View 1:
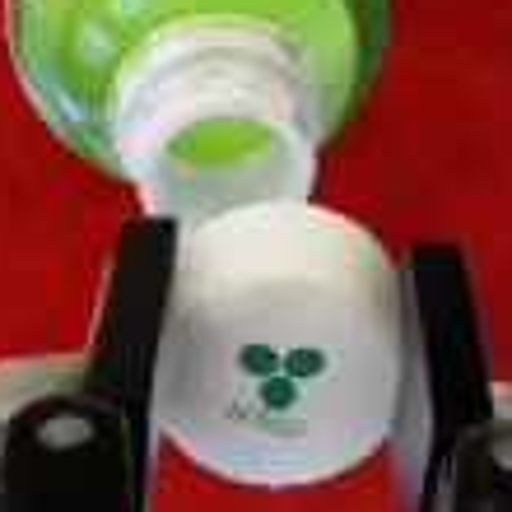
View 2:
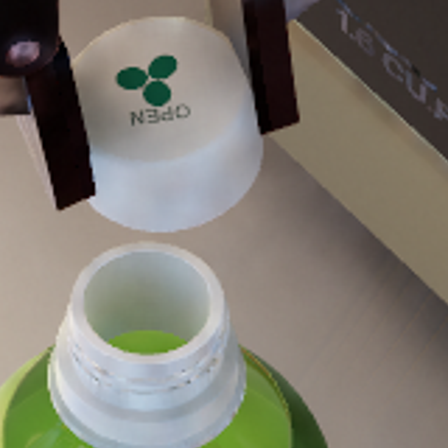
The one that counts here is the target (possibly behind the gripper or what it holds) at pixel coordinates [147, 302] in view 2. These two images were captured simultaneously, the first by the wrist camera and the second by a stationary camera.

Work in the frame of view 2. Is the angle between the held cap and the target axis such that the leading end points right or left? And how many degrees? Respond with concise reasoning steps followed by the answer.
Leading end at (168, 156)
10 mm back along its center line: (161, 118)
If it were straight, that would be at (168, 116)
The difference has a component of 7.5 px left
At about 6.5 px/mm, that's 7.5 / 6.5 = 1.2 mm
Its back end leans asin(1.2 / 10) = 7° that way, so its leading end points right
=> 7 degrees right

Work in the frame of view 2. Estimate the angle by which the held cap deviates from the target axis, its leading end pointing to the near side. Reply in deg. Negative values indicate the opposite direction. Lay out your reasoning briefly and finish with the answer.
Leading end at (168, 156)
10 mm back along its center line: (161, 118)
If it were straight, that would be at (168, 116)
The difference has a component of 1.8 px to the near side
At about 5.09 px/mm, that's 1.8 / 5.09 = 0.4 mm
Its back end leans asin(0.4 / 10) = 2° that way, so its leading end points to the far side
=> -2

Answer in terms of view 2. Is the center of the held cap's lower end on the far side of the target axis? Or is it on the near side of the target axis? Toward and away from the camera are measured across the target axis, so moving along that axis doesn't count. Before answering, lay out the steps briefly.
View 2: leading end at (168, 156), target at (147, 302)
View 1: leading end at (281, 302), target at (226, 179)
Let g be the gap along the axis, d the offset away from view 2's camera, and s the offset to the right in view 2
s ≈ 3.1 mm
In view 2 it looks 22.6 mm out along the axis: 0.59 g + 0.8 d = 22.6
In view 1 it looks 16.2 mm out along the axis: 0.51 g - 0.73 d + 0.46 s = 16.2
Solving: g = 33.8 mm, d = 3.3 mm
=> far side
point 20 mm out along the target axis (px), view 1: (238, 255)
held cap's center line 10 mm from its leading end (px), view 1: (280, 349)
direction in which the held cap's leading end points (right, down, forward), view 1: [-0.07, -0.42, 0.91]
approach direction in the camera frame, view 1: [-0.18, -0.43, 0.88]
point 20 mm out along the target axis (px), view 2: (147, 226)
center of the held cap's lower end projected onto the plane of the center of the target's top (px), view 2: (166, 286)
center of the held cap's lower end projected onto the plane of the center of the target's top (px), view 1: (255, 167)
